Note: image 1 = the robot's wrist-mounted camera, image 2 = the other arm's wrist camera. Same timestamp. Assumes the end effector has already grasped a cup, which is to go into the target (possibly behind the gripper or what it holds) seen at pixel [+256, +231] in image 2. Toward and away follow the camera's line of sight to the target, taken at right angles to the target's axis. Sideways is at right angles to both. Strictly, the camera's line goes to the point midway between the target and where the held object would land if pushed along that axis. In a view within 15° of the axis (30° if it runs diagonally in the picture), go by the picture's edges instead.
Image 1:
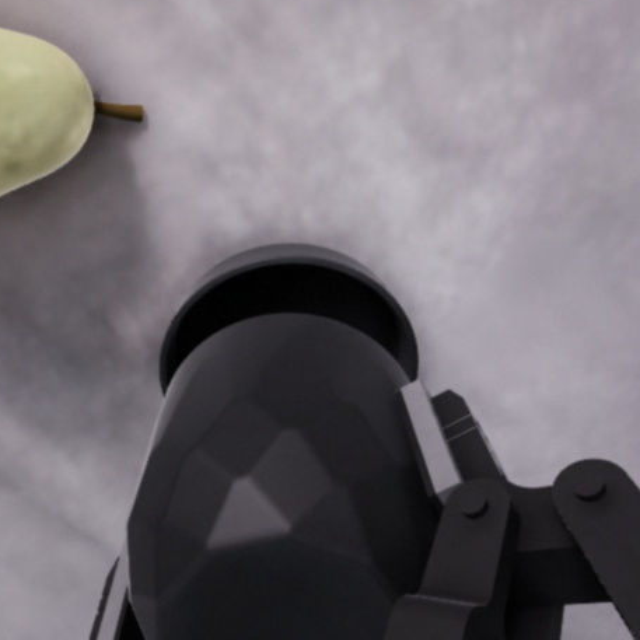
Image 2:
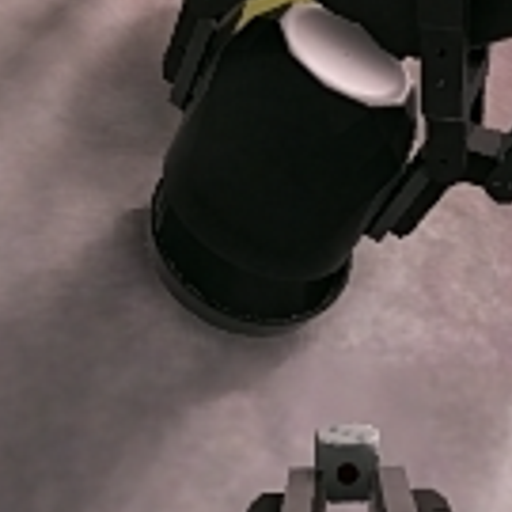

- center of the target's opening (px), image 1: (289, 374)
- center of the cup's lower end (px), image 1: (290, 433)
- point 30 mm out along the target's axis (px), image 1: (295, 440)
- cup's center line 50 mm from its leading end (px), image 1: (285, 570)
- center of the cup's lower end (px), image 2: (262, 199)
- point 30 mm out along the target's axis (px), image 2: (282, 185)
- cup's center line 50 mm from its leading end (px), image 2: (322, 95)
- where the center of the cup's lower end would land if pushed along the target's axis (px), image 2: (244, 232)
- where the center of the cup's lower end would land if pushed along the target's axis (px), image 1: (286, 386)

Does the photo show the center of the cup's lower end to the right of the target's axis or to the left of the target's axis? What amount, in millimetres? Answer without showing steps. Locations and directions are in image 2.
left, 4 mm

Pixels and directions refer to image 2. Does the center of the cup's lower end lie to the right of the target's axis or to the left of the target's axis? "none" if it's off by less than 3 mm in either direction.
left

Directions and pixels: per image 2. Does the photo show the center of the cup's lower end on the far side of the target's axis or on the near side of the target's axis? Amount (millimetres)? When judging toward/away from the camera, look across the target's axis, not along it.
near side, 3 mm

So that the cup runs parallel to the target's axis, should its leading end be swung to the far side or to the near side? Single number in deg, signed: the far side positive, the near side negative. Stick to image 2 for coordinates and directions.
9

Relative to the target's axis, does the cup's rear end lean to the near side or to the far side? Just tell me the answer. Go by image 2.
far side
